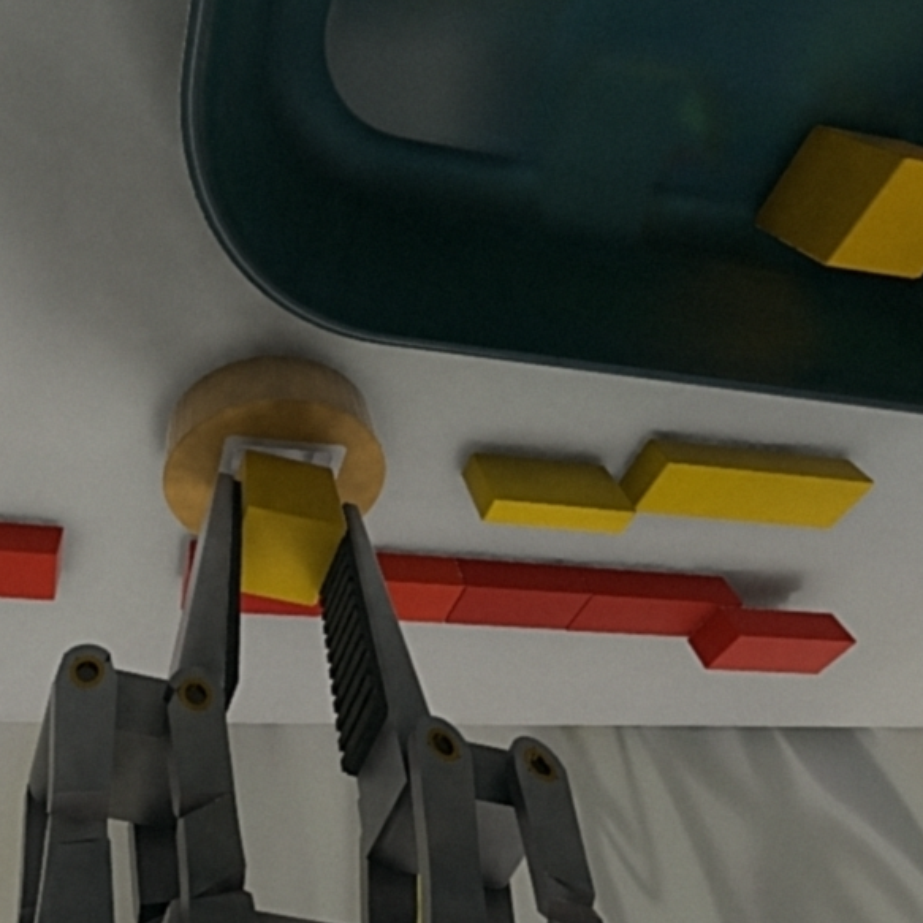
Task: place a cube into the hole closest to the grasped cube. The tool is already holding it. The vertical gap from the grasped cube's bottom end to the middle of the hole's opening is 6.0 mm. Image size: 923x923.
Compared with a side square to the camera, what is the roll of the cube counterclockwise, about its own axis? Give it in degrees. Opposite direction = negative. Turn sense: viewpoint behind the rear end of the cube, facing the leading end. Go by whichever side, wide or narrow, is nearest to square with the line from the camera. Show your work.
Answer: Across its leading end, its midline runs from (232, 485) to (319, 504)
Square to the camera, that would run from (230, 499) to (321, 490)
So it's rolled about 21° clockwise
Final answer: -21

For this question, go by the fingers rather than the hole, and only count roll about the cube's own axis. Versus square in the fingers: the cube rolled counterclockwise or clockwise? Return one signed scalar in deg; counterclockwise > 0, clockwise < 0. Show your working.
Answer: Across its leading end, its midline runs from (232, 485) to (319, 504)
Square in the fingers, that would run from (232, 485) to (319, 504)
So it's rolled about 0°
Final answer: 0

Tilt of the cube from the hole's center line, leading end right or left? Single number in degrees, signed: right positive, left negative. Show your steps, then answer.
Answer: Leading end at (276, 494)
20 mm back along its center line: (280, 541)
If it were straight, that would be at (281, 551)
The difference has a component of 0.5 px left
At about 3.48 px/mm, that's 0.5 / 3.48 = 0.1 mm
Its rear end leans asin(0.1 / 20) = 0° that way
Final answer: 0

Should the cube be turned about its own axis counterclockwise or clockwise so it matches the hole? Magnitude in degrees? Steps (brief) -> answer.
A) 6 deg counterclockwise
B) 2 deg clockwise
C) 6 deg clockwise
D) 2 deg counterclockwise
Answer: Across its leading end, its midline runs from (232, 485) to (319, 504)
Matched to the hole, that would run from (231, 489) to (320, 500)
So it's rolled about 6° clockwise
Final answer: A

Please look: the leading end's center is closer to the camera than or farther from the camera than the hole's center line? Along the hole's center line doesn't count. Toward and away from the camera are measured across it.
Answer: Closer

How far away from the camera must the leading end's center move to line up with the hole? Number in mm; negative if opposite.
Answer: 2.2

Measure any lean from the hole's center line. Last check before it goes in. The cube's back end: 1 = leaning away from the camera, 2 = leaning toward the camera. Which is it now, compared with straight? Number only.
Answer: 2

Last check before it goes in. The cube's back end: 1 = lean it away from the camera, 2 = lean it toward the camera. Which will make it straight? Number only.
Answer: 1
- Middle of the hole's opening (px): (275, 484)
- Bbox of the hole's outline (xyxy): [219, 444, 334, 520]
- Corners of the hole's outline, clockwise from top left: (235, 444), (334, 453), (310, 520), (219, 513)
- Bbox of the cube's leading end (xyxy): [219, 445, 334, 540]
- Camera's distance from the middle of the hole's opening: 20.9 cm
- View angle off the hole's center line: 50 deg
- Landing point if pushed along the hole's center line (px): (274, 480)
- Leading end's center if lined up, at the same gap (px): (276, 499)
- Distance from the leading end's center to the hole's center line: 2.2 mm
